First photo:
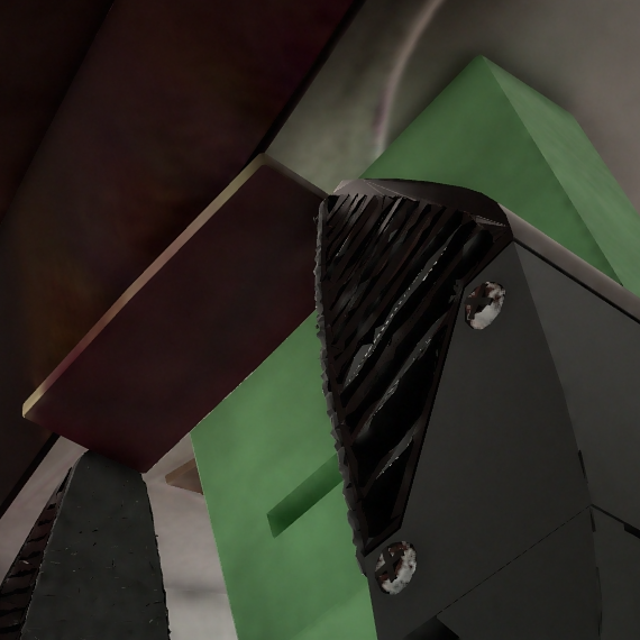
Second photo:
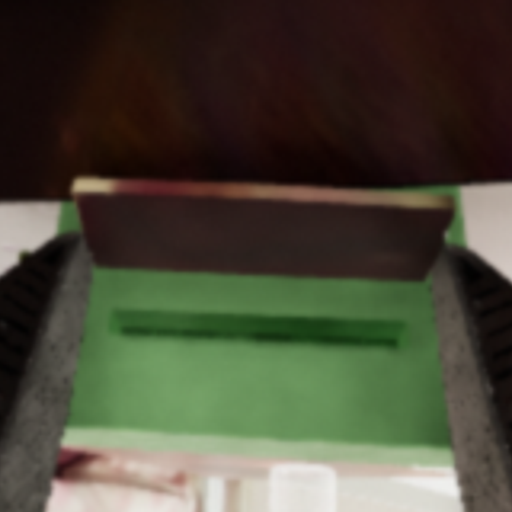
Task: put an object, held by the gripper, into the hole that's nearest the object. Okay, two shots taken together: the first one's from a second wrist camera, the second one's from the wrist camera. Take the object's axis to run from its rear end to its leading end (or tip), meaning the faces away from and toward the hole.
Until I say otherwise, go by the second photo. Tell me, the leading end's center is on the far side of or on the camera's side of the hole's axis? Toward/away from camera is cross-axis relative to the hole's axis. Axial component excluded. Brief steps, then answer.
The second photo: leading end at (255, 270), hole at (256, 327)
The first photo: leading end at (256, 365), hole at (388, 424)
Let g be the gap along the axis, d the offset away from the second photo's camera, and s the offset to the right in the second photo
s ≈ 0.2 mm
In the second photo it looks 9.8 mm out along the axis: 0.27 g + 0.96 d = 9.8
In the first photo it looks 21.6 mm out along the axis: 0.73 g + 0.56 d - 0.4 s = 21.6
Solving: g = 27.9 mm, d = 2.4 mm
Final answer: far side
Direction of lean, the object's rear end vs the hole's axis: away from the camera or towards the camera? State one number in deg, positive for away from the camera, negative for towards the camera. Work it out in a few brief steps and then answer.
If it were straight, the object would be seen about 20° from end-on
It's seen about 30° from end-on
Its rear end leans 30 - 20 = 10° away from the camera, so its leading end points towards the camera
Final answer: +10
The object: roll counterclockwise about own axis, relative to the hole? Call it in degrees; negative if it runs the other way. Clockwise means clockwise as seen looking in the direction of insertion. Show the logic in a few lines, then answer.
Across its leading end, its midline runs from (96, 262) to (421, 279)
Matched to the hole, that would run from (96, 263) to (421, 278)
So it's rolled about 1° clockwise
Final answer: -1
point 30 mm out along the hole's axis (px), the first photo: (250, 373)
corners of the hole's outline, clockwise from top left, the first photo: (266, 513), (520, 292), (534, 318), (273, 539)
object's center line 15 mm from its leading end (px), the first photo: (178, 322)
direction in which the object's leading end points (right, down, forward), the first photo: [0.79, 0.44, 0.43]
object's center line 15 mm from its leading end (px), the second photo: (257, 224)
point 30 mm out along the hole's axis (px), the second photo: (255, 279)
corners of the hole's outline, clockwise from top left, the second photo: (110, 308), (408, 321), (410, 348), (107, 334)
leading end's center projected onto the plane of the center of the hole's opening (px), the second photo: (256, 317)
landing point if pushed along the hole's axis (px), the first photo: (384, 413)
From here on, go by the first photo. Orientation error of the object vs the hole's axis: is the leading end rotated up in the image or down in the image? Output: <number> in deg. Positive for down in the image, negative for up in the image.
+7
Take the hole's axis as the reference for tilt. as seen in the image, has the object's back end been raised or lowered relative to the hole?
it's been raised.
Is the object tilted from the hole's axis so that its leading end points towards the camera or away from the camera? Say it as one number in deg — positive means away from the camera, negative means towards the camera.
-7
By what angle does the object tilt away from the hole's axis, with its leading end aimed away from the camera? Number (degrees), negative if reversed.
-7
